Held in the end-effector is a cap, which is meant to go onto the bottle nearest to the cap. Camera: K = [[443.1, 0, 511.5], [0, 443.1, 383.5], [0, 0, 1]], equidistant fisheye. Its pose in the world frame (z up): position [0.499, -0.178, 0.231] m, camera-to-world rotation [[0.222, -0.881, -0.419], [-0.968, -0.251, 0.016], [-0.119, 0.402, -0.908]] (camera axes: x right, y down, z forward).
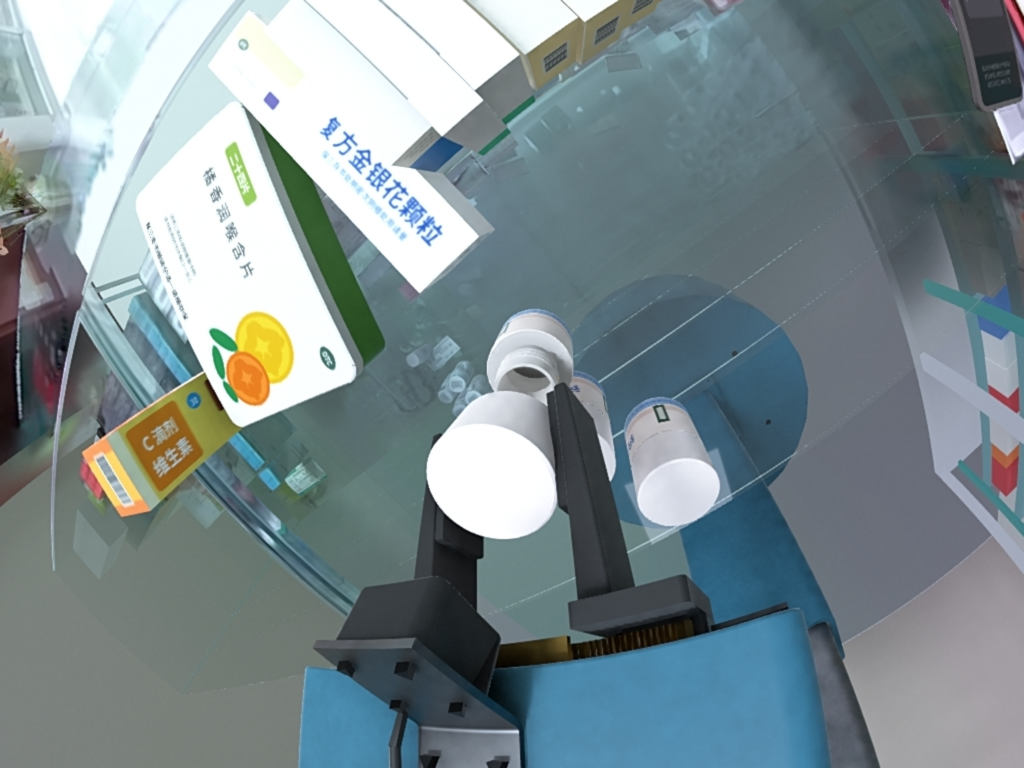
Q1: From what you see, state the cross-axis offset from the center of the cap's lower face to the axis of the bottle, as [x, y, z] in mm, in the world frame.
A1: [2.9, -0.6, 0.0]
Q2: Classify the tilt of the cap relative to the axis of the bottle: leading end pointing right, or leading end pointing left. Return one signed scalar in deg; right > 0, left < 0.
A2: 8
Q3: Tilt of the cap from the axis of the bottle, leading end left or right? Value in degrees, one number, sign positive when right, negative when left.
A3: 8
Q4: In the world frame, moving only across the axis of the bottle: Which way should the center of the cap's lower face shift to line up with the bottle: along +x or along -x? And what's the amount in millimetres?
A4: +x, 2.9 mm
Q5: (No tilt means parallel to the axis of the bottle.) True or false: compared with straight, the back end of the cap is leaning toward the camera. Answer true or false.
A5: true
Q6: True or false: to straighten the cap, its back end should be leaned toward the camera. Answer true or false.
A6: false
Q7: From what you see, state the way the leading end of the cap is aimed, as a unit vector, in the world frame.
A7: [-0.02, -0.13, -0.99]
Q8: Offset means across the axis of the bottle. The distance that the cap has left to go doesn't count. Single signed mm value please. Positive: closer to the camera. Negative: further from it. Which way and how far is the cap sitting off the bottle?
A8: -2.9
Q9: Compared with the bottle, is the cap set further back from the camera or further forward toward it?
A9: Further back
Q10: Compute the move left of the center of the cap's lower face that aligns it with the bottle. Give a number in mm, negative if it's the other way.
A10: -0.7
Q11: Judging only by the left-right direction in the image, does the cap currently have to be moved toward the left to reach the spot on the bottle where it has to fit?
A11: No
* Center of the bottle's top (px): (525, 392)
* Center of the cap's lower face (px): (511, 445)
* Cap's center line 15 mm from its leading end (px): (499, 467)
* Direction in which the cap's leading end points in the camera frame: [0.24, -0.34, 0.91]
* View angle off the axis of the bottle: 25 deg
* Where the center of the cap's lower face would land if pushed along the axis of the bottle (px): (522, 398)
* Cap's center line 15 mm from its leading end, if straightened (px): (505, 470)
